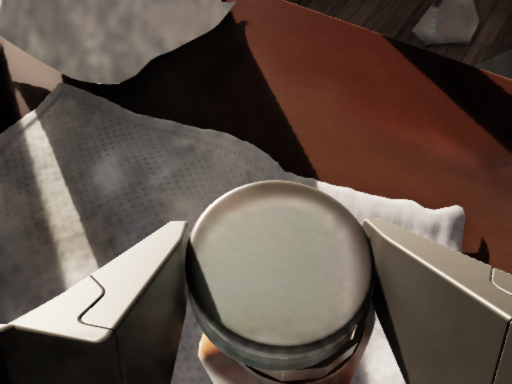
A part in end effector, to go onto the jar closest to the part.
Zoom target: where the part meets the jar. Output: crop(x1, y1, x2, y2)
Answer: crop(120, 94, 410, 384)
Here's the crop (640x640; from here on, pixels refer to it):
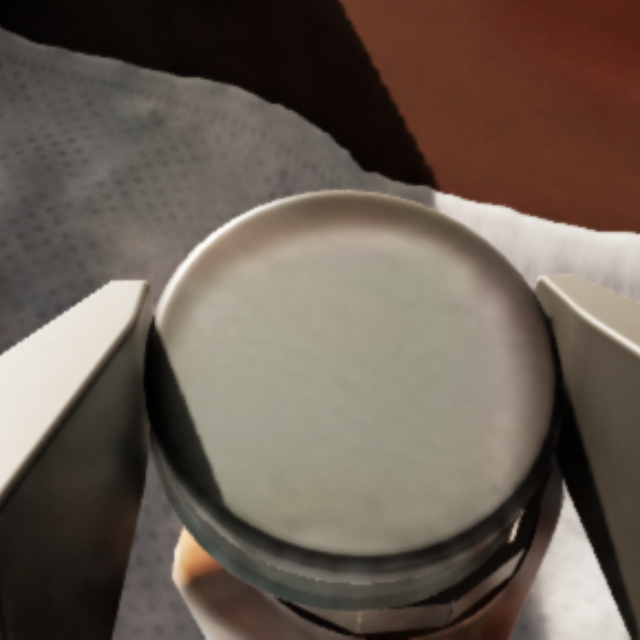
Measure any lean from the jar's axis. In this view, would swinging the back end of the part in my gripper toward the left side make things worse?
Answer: No
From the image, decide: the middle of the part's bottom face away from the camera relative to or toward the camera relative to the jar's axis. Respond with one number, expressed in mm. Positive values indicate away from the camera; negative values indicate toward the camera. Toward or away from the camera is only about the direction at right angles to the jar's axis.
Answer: +2.1
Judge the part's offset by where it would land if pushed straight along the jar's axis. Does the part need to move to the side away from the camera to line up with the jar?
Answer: No
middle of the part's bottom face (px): (344, 410)
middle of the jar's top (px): (383, 440)
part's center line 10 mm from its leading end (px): (353, 369)
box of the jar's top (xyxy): [220, 299, 549, 612]
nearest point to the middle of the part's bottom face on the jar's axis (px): (384, 433)
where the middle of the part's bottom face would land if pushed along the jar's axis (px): (344, 418)
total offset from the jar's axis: 5.0 mm
